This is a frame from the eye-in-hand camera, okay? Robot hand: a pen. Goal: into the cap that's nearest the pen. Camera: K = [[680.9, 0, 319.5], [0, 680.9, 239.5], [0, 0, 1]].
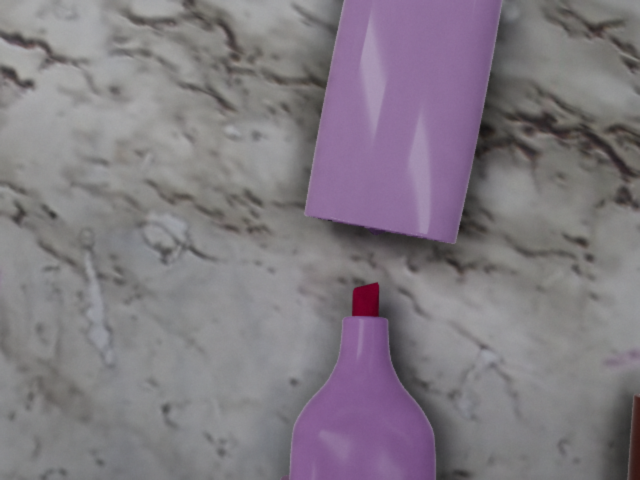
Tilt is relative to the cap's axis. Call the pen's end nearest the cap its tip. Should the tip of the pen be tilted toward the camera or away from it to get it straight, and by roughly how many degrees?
Toward the camera, 12°
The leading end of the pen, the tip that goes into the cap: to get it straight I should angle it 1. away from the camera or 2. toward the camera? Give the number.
2
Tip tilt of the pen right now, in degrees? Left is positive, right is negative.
+10°
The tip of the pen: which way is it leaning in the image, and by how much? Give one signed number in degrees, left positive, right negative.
10°
